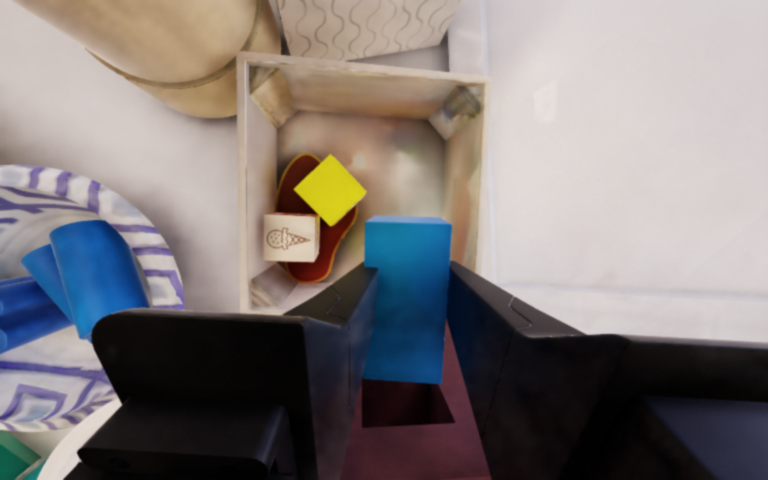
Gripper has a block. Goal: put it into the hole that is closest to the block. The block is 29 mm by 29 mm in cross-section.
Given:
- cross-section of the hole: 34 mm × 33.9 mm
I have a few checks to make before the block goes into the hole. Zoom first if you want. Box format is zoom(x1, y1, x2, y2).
zoom(290, 170, 600, 480)
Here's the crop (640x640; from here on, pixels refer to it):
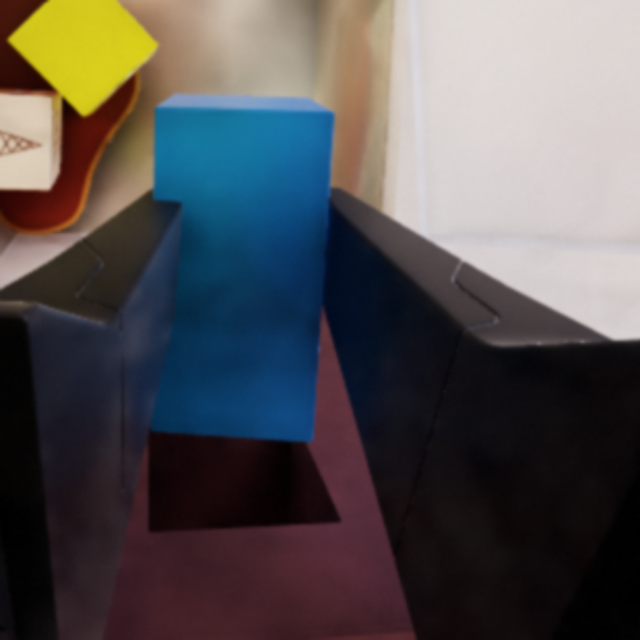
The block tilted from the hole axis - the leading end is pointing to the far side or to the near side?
far side
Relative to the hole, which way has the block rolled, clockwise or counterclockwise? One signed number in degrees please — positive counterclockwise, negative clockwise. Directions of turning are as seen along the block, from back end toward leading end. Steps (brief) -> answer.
Across its leading end, its midline runs from (160, 385) to (303, 394)
Matched to the hole, that would run from (159, 391) to (300, 387)
So it's rolled about 9° clockwise
Final answer: -9
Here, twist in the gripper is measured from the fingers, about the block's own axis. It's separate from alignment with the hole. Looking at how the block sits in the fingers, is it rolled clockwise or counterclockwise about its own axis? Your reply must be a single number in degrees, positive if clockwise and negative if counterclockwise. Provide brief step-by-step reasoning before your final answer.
Across its leading end, its midline runs from (160, 385) to (303, 394)
Square in the fingers, that would run from (160, 387) to (302, 392)
So it's rolled about 3° clockwise
Final answer: 3
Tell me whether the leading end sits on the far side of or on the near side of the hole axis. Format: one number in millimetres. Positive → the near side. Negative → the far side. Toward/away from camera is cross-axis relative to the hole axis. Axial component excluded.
-1.6
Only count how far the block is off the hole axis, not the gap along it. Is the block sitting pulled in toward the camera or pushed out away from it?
Pushed out away from the camera, 1.6 mm.
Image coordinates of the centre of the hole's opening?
(231, 462)
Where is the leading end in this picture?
(231, 389)
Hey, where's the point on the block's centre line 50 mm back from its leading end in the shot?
(240, 147)
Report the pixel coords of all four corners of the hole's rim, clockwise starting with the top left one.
(148, 416), (292, 411), (342, 522), (147, 532)
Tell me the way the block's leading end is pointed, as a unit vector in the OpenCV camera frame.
[-0.02, 0.99, 0.17]
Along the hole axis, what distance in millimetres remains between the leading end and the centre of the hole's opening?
14.5 mm
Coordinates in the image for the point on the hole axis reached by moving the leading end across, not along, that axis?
(233, 393)
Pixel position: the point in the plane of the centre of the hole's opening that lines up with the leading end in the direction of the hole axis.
(229, 456)
